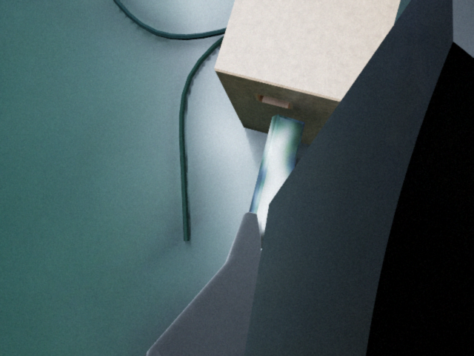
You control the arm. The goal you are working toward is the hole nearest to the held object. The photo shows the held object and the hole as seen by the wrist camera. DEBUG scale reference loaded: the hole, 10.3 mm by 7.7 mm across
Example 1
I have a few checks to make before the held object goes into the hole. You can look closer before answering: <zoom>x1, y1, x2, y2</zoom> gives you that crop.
<zoom>220, 80, 390, 250</zoom>
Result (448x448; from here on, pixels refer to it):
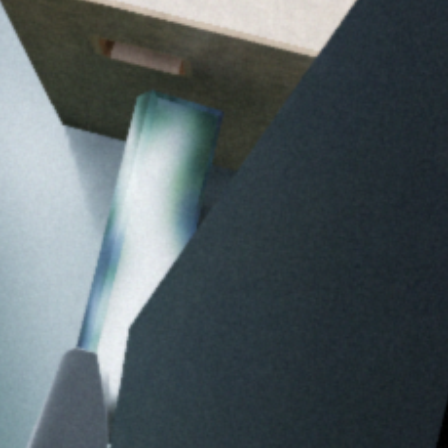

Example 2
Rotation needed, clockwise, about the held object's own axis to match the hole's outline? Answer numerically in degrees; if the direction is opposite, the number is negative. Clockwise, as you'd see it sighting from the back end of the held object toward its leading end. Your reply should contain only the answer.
-22

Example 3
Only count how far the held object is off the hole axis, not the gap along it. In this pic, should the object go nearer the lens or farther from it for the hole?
Farther

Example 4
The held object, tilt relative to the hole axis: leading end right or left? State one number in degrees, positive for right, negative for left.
0

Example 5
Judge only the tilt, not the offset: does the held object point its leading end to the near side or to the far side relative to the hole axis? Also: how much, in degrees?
0°

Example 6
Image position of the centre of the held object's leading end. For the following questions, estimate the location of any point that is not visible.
(181, 102)

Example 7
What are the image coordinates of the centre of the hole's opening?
(141, 57)

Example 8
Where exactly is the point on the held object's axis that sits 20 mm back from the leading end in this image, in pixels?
(132, 266)

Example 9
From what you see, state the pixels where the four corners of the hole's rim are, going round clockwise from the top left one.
(97, 37), (182, 58), (184, 76), (103, 55)

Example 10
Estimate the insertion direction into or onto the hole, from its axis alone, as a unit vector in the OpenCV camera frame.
[0.28, -0.95, 0.10]

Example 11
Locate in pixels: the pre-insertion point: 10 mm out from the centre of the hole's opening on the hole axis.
(118, 137)

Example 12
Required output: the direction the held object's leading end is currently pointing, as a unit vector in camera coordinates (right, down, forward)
[0.29, -0.95, 0.09]

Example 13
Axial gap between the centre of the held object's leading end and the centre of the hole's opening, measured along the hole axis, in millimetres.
4 mm

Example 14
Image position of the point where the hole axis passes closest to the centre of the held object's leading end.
(131, 91)

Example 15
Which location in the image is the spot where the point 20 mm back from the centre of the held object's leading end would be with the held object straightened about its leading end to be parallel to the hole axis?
(133, 267)

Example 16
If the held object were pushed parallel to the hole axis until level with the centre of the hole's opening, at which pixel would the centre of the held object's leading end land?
(191, 67)
